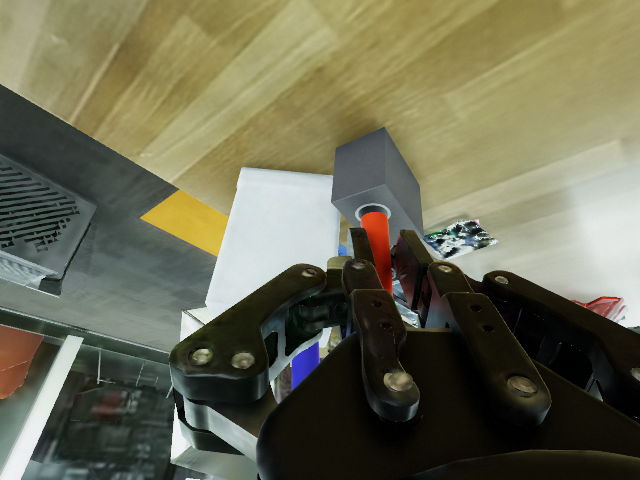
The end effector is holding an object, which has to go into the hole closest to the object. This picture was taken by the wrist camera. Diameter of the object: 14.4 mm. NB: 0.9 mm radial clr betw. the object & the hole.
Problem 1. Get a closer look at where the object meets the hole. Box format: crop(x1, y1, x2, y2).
crop(310, 180, 430, 300)
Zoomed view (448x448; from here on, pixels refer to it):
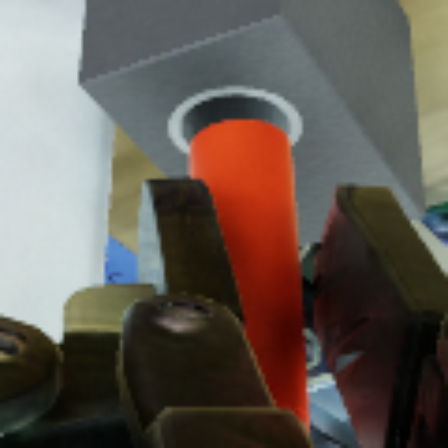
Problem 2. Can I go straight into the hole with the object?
No. Tilt the object's rear end 3° to the left, pivoting on its leading end. Move the object 1 mm to the left and 4 mm further from the camera. Then slide it straight in.
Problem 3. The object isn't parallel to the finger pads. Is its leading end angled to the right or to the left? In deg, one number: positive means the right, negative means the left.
0
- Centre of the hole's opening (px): (234, 128)
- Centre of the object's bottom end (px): (239, 147)
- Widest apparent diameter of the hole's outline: 110 px
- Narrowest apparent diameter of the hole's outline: 65 px
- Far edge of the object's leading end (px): (239, 175)
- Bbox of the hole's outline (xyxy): [179, 94, 290, 159]
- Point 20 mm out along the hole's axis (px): (233, 243)
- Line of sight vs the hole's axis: 53°
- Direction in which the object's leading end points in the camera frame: [0.04, -0.86, 0.51]
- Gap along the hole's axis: 6 mm
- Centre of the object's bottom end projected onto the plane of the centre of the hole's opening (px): (239, 113)
